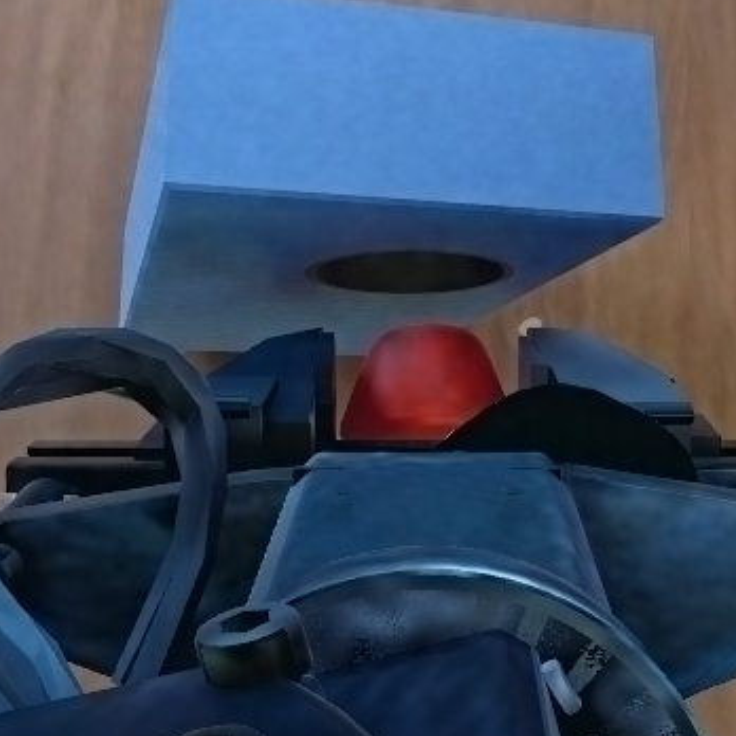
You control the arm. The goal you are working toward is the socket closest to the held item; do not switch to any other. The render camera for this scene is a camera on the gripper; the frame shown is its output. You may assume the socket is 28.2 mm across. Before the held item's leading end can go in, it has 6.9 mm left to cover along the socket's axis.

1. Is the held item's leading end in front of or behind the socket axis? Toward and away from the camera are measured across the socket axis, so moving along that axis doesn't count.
Behind
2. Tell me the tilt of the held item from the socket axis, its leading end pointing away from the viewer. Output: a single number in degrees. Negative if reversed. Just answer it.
5
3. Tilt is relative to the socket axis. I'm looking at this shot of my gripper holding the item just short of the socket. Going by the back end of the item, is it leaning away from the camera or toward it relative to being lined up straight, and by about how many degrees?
Toward the camera, 5°
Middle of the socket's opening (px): (409, 274)
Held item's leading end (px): (427, 329)
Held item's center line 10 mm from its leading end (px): (427, 394)
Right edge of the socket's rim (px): (505, 273)
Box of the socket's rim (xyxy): [313, 252, 505, 293]
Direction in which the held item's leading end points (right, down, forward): [-0.01, -0.94, 0.34]
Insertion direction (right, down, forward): [-0.01, -0.97, 0.26]
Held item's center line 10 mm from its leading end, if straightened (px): (428, 395)
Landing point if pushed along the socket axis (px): (426, 284)
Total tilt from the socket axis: 5°
